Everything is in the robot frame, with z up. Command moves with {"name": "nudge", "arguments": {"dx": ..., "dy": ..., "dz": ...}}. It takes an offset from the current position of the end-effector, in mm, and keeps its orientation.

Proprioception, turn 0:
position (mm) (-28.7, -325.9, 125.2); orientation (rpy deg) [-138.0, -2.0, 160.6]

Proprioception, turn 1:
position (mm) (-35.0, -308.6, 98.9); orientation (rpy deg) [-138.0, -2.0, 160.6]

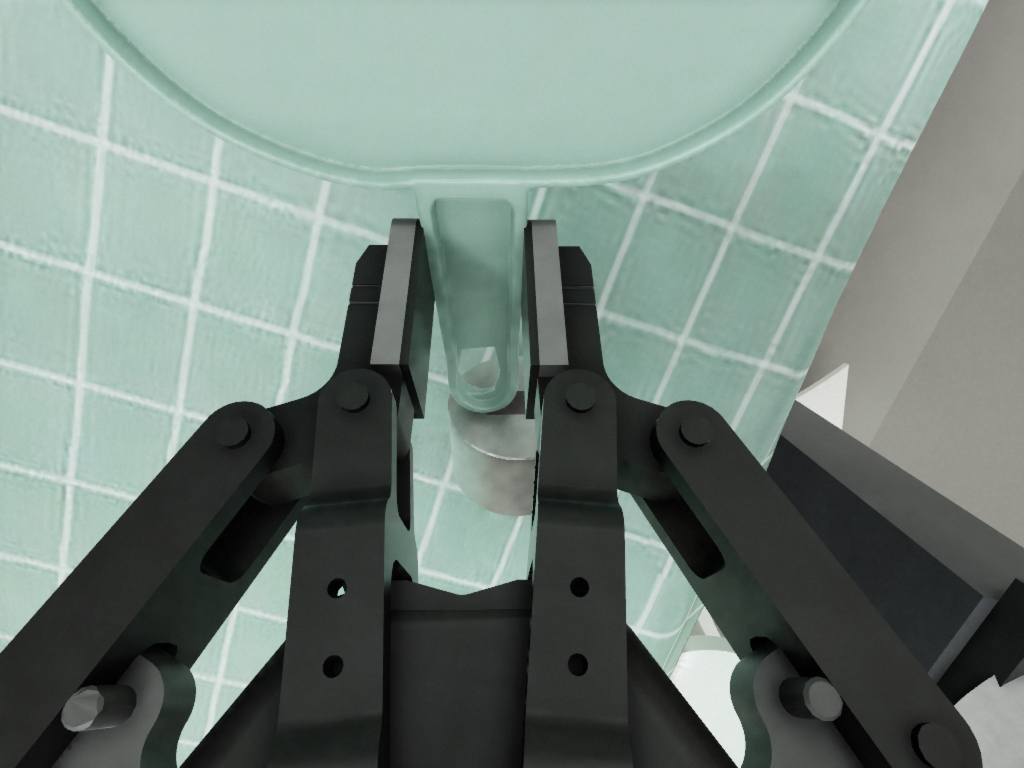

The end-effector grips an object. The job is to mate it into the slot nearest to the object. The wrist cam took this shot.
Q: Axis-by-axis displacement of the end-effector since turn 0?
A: (-6.3, 17.3, -26.3)
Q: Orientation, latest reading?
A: [-138.0, -2.0, 160.6]
